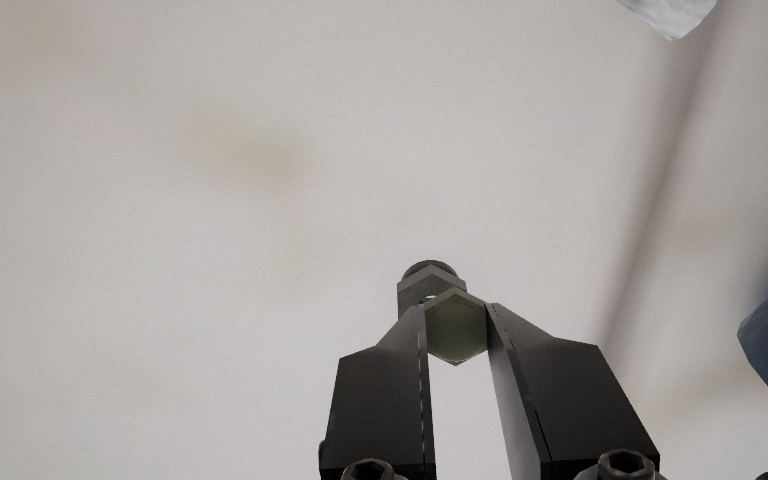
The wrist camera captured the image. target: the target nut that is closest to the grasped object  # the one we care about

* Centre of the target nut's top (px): (432, 311)
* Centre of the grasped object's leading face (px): (454, 320)
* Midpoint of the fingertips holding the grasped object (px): (453, 315)
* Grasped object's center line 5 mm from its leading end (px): (456, 333)
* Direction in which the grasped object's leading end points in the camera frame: [0.02, -0.35, 0.94]
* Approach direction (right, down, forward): [0.01, -0.35, 0.94]
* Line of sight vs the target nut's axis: 26°
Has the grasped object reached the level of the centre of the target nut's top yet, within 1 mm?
No
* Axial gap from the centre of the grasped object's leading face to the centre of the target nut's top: 8 mm
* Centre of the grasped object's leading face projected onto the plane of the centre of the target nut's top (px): (450, 301)
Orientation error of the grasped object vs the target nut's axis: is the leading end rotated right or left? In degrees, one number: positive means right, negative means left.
0
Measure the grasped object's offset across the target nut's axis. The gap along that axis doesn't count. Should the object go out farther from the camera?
Yes
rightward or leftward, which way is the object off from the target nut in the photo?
rightward
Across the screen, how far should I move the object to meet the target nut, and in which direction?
4 mm to the left
